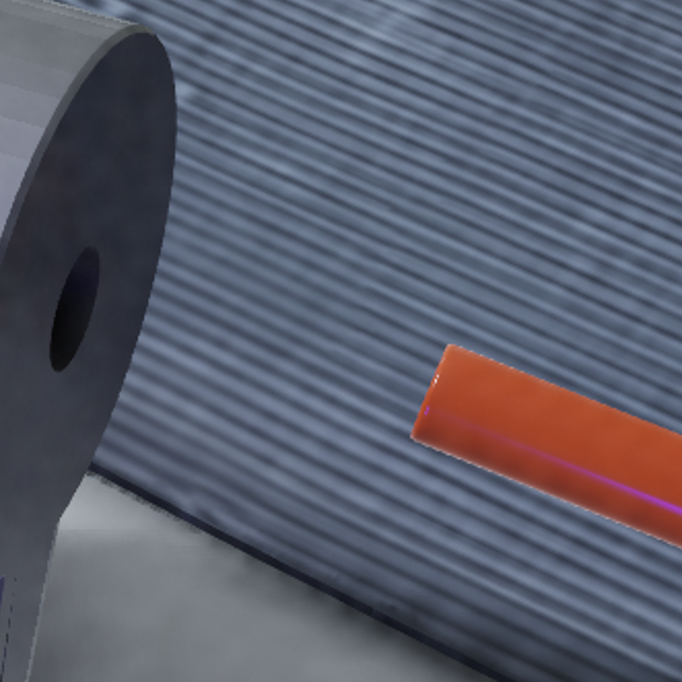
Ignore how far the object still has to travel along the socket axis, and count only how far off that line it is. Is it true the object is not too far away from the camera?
Yes
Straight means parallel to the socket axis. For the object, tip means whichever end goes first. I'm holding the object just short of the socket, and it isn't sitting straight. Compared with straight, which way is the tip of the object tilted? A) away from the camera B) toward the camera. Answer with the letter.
B
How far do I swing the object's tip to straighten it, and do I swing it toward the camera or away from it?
6.7°, away from the camera
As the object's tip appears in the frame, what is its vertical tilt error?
Tip tilted up
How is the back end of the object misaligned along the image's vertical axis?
Tilted down
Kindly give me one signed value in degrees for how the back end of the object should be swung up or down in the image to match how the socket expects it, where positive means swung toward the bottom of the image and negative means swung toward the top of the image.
-5.5°
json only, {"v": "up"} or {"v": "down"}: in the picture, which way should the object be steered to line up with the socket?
{"v": "down"}
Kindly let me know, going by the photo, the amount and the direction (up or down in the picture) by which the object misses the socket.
Up, 1.8 mm
